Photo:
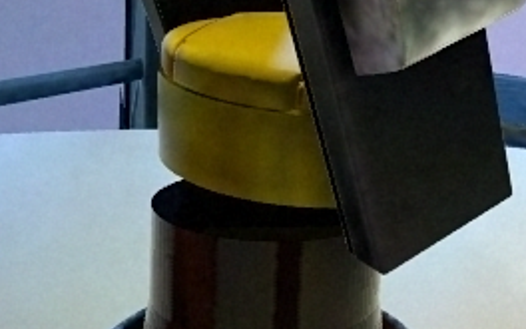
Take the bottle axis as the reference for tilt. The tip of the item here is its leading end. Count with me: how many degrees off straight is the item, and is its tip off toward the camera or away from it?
3 degrees, away from the camera.

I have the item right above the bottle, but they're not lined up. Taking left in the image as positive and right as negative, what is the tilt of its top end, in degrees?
-2°

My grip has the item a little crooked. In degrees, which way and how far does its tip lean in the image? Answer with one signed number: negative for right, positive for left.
2°

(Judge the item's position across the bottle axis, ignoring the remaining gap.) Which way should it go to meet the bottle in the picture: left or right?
Left

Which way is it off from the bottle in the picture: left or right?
Right
